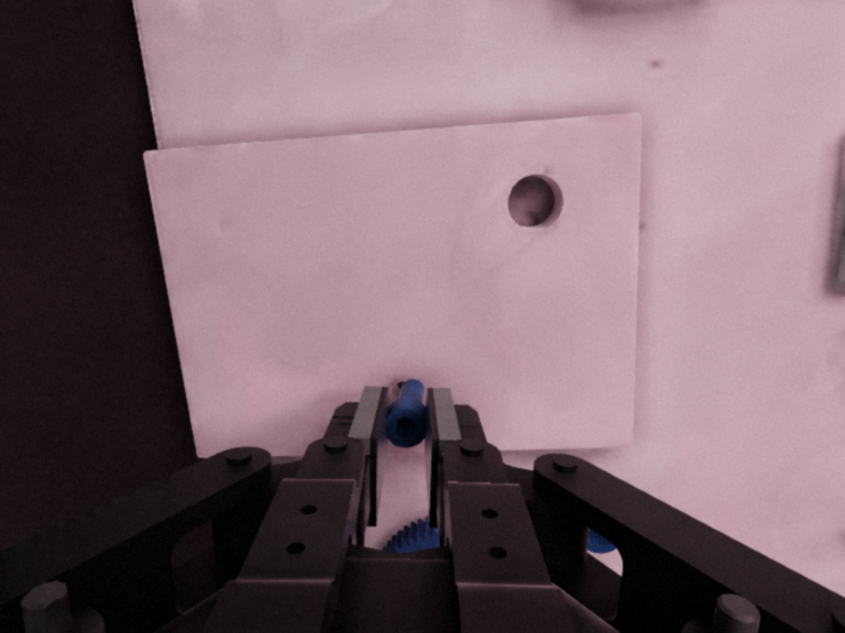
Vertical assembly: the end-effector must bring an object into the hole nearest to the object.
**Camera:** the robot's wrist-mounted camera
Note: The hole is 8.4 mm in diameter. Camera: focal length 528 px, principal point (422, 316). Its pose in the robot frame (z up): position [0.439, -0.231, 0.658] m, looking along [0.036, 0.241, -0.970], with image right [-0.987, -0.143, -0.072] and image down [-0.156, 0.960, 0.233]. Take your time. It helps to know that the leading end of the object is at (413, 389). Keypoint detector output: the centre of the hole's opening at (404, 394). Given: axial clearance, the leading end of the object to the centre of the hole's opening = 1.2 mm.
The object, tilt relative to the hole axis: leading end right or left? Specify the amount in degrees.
Left, 1°
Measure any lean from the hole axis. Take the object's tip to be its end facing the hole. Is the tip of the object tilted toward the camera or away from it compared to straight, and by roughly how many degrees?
Toward the camera, 2°
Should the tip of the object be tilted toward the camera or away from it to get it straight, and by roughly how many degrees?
Away from the camera, 2°
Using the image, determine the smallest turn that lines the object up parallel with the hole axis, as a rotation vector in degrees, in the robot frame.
[2, 1, 0]
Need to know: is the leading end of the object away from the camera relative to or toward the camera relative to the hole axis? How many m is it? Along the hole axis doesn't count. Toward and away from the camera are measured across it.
Toward, 0.0028 m
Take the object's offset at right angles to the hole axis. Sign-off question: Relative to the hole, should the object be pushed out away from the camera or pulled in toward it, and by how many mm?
Out away from the camera, 2.8 mm
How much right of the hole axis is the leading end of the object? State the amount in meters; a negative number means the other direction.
0.0026
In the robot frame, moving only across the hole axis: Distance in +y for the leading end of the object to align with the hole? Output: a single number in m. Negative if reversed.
0.0026
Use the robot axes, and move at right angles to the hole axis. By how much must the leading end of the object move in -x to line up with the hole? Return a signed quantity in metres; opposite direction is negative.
-0.0028
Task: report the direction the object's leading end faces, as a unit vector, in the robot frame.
[0.01, -0.04, -1.00]
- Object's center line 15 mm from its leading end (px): (408, 410)
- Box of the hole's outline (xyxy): [391, 382, 416, 406]
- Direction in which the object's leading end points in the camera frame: [0.07, -0.27, 0.96]
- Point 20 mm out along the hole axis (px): (396, 419)
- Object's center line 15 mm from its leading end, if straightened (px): (408, 408)
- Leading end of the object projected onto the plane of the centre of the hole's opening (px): (413, 388)
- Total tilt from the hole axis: 2°
